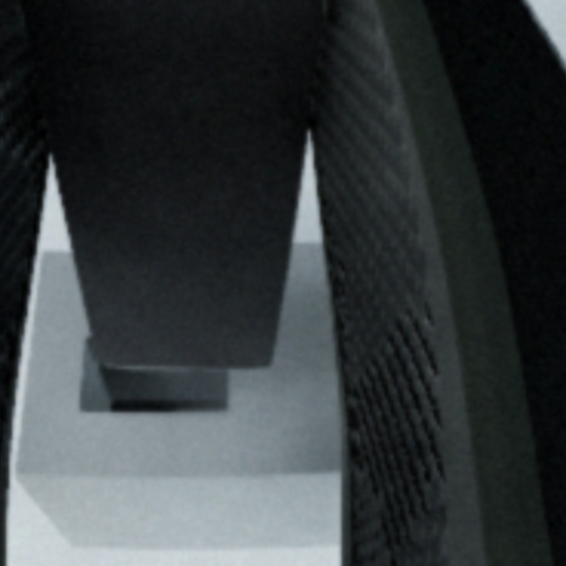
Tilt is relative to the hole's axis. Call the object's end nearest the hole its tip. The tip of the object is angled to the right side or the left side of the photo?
It is angled to the left side.
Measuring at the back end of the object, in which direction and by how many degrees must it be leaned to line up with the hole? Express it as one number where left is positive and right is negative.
+4°
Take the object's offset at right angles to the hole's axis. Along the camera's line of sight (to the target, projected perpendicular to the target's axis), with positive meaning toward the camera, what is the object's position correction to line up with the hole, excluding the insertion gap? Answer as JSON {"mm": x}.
{"mm": -6.5}
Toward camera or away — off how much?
6.5 mm toward the camera.
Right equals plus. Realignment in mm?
-4.8 mm
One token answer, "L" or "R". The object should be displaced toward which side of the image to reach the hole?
L
